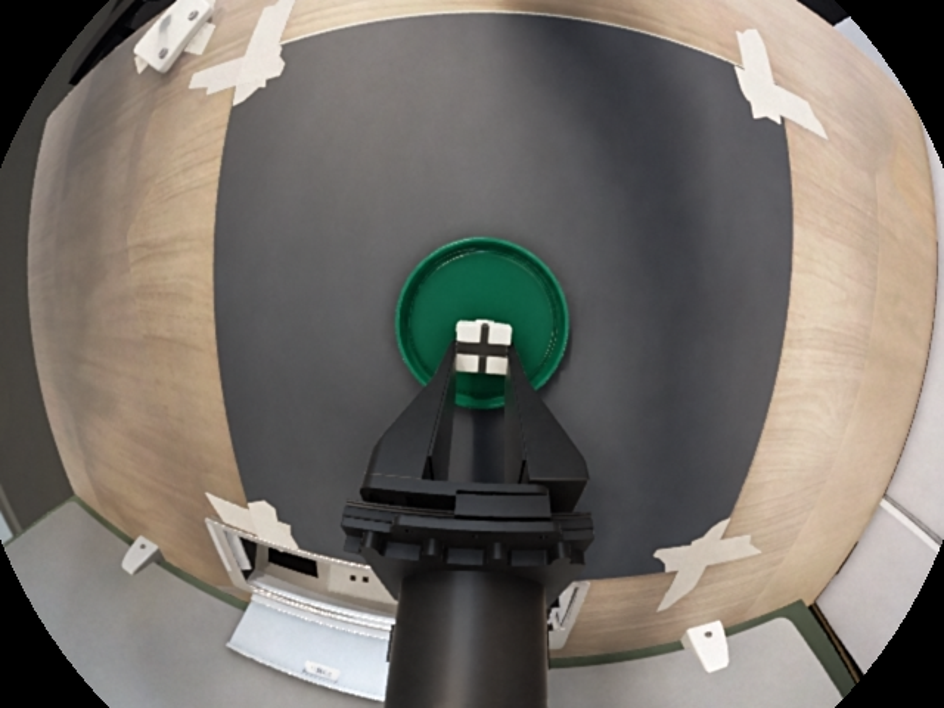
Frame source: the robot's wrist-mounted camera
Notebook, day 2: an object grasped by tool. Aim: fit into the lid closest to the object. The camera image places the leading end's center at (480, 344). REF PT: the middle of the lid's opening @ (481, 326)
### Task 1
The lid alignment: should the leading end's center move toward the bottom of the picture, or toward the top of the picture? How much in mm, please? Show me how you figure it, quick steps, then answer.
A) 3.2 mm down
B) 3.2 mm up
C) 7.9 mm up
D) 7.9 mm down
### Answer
Leading end at (480, 344), lid at (481, 326)
Gap along the axis ≈ 7.5 mm
Pushed straight in, it lands at (481, 341)
Its miss has a component of 15.0 px toward the bottom of the picture
Scale that way ≈ 1.9 px/mm
Offset = 15.0 / 1.9 = 7.9 mm
Answer: C
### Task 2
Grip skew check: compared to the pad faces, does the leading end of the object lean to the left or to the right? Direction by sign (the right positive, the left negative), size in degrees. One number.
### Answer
0
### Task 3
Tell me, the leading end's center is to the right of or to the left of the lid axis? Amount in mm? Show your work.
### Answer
Leading end at (480, 344), lid at (481, 326)
Gap along the axis ≈ 7.5 mm
Pushed straight in, it lands at (481, 341)
Its miss has a component of 0.2 px to the left
Scale that way ≈ 1.92 px/mm
Offset = 0.2 / 1.92 = 0.1 mm
Answer: 0.1 mm left
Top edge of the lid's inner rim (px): (481, 241)
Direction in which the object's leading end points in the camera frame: [0.04, -0.22, 0.97]
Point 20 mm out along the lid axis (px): (479, 332)
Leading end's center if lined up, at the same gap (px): (480, 328)
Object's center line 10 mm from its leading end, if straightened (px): (479, 348)
